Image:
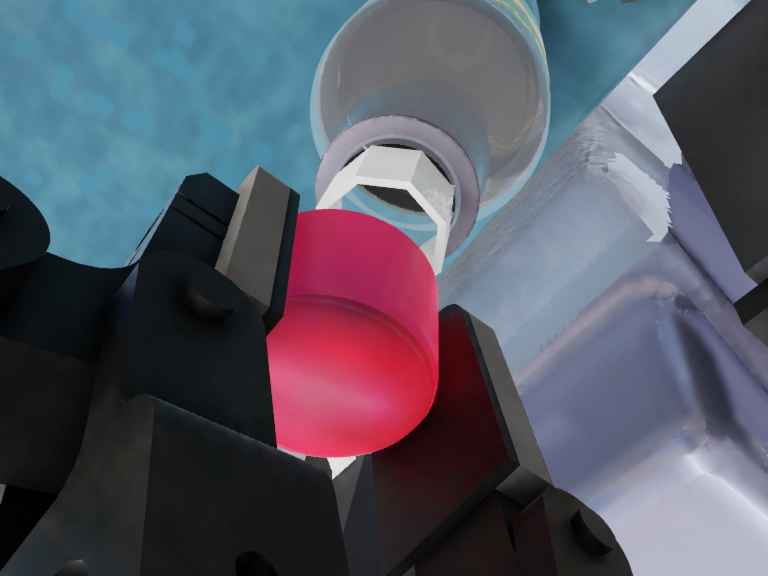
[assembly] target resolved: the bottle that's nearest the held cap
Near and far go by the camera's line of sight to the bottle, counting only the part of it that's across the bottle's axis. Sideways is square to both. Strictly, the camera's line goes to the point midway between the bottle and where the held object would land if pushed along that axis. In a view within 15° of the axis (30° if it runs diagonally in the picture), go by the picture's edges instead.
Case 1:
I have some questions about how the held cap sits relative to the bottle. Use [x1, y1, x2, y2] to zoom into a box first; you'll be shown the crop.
[180, 0, 580, 400]
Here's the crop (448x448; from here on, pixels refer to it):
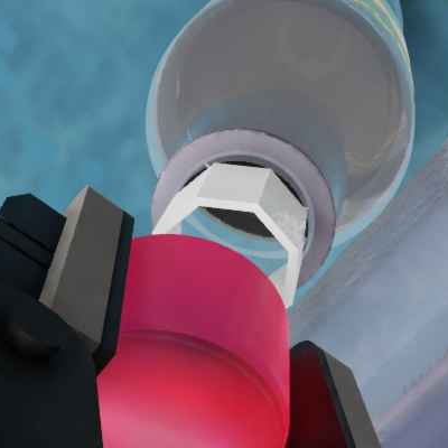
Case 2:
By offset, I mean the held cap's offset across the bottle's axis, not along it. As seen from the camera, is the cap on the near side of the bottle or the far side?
near
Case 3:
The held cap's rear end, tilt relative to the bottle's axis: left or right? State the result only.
Right
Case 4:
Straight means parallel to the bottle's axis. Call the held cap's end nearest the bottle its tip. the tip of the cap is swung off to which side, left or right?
left
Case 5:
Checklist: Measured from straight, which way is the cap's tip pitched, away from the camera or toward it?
The tip is pitched 5° toward the camera.
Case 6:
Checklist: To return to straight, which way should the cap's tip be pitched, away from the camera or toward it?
The tip should be pitched 5° away from the camera.
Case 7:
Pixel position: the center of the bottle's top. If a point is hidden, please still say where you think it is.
(222, 268)
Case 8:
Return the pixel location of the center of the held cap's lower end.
(175, 331)
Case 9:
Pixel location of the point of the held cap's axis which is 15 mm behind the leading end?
(162, 408)
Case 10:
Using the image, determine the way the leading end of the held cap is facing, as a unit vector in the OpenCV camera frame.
[0.06, -0.60, 0.80]
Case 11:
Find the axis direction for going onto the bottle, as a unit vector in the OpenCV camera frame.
[0.16, -0.48, 0.86]
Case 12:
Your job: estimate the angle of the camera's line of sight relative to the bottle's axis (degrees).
27°
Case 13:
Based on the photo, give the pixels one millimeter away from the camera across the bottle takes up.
5.7
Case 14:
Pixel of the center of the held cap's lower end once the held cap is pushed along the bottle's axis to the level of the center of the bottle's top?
(208, 257)
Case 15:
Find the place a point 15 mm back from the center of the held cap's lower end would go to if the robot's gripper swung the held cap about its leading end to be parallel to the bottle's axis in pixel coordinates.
(148, 394)
